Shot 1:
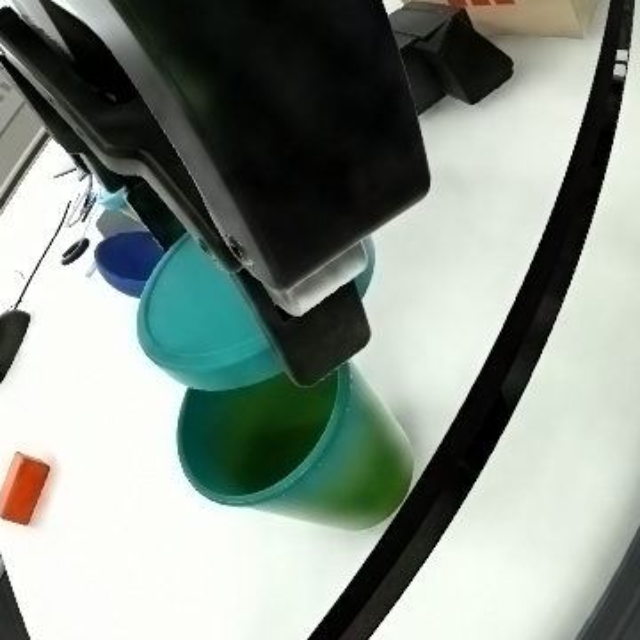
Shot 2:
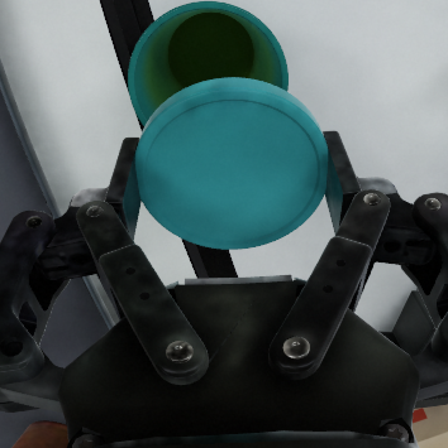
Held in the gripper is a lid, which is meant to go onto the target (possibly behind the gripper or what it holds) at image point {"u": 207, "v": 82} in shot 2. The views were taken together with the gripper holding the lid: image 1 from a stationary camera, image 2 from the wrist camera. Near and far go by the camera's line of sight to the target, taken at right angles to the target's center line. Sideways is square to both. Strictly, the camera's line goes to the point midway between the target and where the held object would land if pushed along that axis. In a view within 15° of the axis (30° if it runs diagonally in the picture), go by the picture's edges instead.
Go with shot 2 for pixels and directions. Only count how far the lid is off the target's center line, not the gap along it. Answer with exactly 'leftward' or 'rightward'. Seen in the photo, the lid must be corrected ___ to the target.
leftward
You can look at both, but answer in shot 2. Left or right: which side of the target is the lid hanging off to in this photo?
right
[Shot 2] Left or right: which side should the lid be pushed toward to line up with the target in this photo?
left
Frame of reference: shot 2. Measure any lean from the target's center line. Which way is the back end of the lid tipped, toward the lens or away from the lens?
Away from the lens
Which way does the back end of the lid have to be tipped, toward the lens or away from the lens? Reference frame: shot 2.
Toward the lens
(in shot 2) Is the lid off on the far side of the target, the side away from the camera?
Yes
